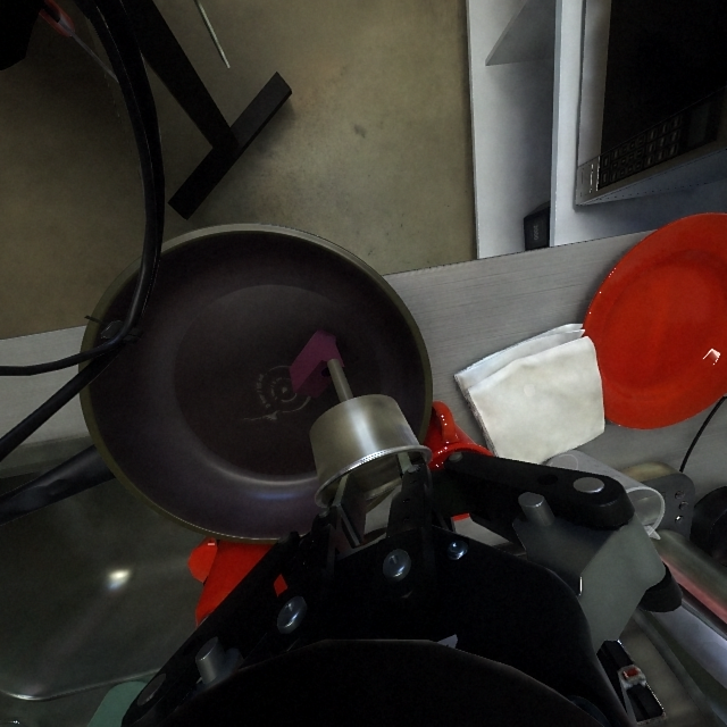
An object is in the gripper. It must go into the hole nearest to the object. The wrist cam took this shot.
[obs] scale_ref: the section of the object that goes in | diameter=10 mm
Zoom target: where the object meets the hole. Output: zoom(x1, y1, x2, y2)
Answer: zoom(280, 300, 400, 420)
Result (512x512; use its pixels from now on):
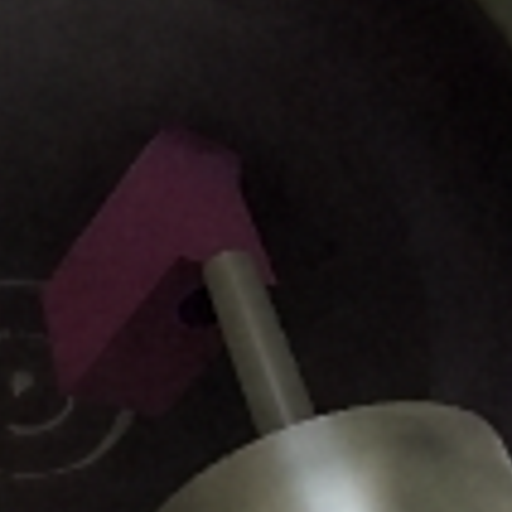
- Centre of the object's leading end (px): (229, 269)
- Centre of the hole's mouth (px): (207, 306)
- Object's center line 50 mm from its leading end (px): (311, 491)
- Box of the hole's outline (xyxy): [177, 285, 236, 327]
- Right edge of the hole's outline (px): (236, 296)
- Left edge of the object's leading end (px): (204, 277)
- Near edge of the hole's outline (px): (200, 287)
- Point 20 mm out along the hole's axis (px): (233, 386)
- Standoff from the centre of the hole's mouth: 1 mm
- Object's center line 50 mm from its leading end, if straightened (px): (310, 490)
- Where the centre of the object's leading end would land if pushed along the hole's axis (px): (228, 266)
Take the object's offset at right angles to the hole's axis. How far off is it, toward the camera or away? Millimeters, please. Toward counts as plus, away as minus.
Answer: +9 mm
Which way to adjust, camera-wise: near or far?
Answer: Far.
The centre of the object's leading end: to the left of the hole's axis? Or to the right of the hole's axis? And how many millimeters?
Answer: Right, 6 mm
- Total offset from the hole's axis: 11 mm
